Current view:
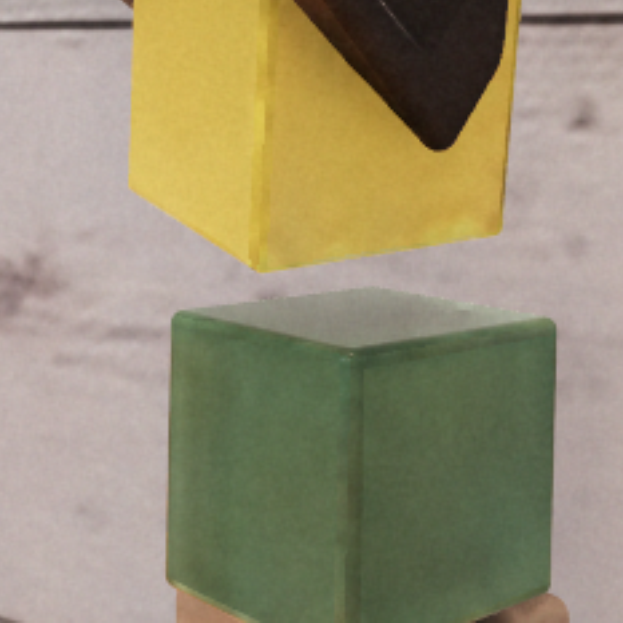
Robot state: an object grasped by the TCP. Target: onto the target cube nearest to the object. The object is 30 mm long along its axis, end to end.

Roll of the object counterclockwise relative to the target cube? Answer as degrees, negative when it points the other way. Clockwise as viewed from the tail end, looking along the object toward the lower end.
-9
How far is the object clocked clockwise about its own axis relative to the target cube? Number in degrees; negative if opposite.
9
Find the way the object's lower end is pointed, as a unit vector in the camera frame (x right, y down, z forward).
[-0.06, 0.98, 0.20]
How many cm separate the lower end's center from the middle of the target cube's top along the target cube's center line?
1.0 cm
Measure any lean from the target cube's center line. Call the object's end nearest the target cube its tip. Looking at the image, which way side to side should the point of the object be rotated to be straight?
Right
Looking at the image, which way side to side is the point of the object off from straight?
Left
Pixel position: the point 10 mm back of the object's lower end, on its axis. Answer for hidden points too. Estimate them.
(315, 120)
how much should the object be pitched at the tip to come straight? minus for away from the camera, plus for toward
+12°
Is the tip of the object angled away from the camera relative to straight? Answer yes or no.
yes
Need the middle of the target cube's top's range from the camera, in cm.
13.9 cm
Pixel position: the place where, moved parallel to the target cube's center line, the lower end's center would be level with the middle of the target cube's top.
(309, 309)
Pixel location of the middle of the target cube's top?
(363, 312)
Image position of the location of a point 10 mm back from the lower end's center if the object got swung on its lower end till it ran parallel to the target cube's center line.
(312, 117)
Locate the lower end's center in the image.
(311, 213)
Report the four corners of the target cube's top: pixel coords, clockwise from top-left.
(164, 308), (372, 283), (564, 316), (351, 352)
